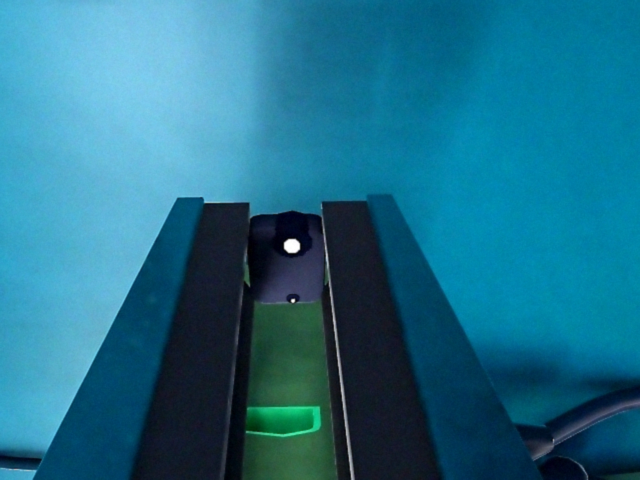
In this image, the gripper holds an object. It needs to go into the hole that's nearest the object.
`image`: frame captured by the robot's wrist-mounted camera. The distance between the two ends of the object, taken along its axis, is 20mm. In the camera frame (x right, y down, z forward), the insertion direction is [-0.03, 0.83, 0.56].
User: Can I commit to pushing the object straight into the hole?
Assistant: No. Tilt the object's tail end 10° away from the viewer, pivoting on its leading end. Shift the object 2.0 mm to the left and 2.0 mm toward the viewer. Then push it straight in.

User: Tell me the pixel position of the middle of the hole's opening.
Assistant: (277, 421)

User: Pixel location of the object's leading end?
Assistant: (287, 297)

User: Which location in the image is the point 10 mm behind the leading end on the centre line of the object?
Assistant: (287, 259)

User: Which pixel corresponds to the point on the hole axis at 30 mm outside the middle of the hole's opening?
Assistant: (276, 306)

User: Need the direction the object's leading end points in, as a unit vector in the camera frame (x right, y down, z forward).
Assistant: [-0.02, 0.71, 0.70]

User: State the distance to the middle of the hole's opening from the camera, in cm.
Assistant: 14.6 cm

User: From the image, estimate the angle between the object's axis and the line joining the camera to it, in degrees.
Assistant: 41

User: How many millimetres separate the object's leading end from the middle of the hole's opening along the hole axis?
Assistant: 30.4 mm

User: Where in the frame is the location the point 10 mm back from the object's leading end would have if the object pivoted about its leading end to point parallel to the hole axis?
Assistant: (288, 252)

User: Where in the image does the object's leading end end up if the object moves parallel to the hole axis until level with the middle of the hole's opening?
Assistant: (286, 414)
